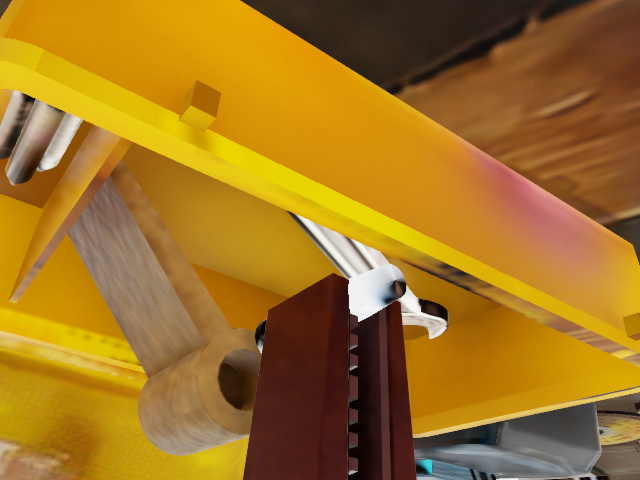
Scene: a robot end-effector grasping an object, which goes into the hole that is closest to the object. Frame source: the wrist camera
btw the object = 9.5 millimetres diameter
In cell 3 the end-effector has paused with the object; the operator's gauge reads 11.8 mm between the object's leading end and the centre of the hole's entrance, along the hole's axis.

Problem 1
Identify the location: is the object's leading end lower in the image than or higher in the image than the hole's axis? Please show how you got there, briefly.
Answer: Leading end at (272, 339), hole at (246, 379)
Gap along the axis ≈ 11.8 mm
Pushed straight in, it lands at (247, 352)
Its miss has a component of 23.4 px up in the image
Scale that way ≈ 4.23 px/mm
Offset = 23.4 / 4.23 = 5.5 mm
Answer: Higher
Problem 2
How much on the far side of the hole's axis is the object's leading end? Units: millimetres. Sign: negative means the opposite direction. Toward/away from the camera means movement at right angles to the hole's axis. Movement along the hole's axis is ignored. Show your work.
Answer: Leading end at (272, 339), hole at (246, 379)
Gap along the axis ≈ 11.8 mm
Pushed straight in, it lands at (247, 352)
Its miss has a component of 11.8 px away from the camera
Scale that way ≈ 3.6 px/mm
Offset = 11.8 / 3.6 = 3.3 mm
Answer: +3.3
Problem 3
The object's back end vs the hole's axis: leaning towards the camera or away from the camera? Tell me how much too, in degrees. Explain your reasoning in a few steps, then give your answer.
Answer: Leading end at (272, 339)
30 mm back along its center line: (362, 295)
If it were straight, that would be at (355, 297)
The difference has a component of 7.1 px away from the camera
At about 3.68 px/mm, that's 7.1 / 3.68 = 1.9 mm
Its back end leans asin(1.9 / 30) = 4° that way, so its leading end points towards the camera
Answer: Away, 4 degrees
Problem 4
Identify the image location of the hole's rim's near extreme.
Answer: (220, 392)
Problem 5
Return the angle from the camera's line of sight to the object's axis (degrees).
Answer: 39 degrees
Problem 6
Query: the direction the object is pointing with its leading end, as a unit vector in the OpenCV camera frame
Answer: [-0.63, 0.39, 0.67]
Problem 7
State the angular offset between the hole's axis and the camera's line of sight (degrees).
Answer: 32 degrees
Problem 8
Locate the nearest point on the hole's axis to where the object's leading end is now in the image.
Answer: (272, 367)
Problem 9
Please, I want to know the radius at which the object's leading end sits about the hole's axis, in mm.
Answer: 6.4 mm
